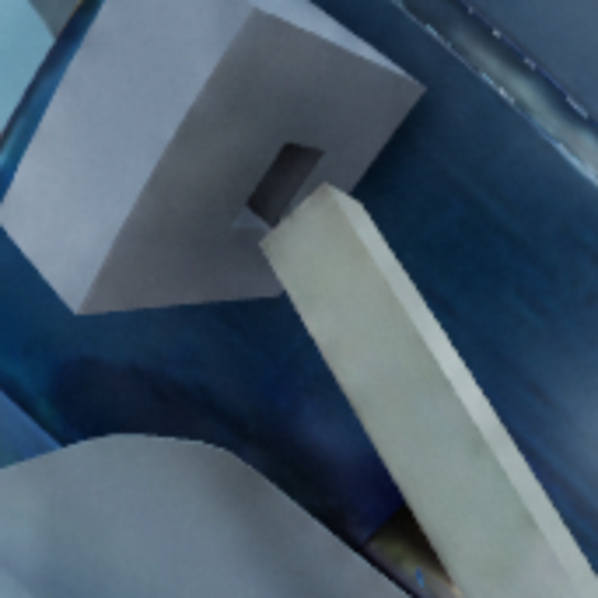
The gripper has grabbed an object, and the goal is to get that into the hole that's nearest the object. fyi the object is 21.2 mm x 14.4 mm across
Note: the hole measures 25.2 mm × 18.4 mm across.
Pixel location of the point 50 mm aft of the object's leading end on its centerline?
[409, 387]
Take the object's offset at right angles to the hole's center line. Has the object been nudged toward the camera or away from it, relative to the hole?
Toward it
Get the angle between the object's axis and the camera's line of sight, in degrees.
51.3°
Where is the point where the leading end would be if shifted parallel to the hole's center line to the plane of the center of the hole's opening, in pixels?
[268, 184]
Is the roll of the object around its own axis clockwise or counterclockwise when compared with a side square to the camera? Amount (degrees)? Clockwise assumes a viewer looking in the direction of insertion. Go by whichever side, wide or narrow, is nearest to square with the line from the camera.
Counterclockwise, 20.6°
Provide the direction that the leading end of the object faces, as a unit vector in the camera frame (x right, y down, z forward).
[-0.49, -0.80, 0.35]
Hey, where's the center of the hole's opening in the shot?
[278, 187]
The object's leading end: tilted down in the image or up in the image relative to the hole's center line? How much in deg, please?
Up, 13.0°
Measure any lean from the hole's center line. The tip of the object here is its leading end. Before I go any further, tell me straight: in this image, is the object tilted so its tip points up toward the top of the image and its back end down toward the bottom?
Yes
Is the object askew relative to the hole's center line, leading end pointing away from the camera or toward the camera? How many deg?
Away, 14.3°
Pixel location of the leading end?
[309, 221]
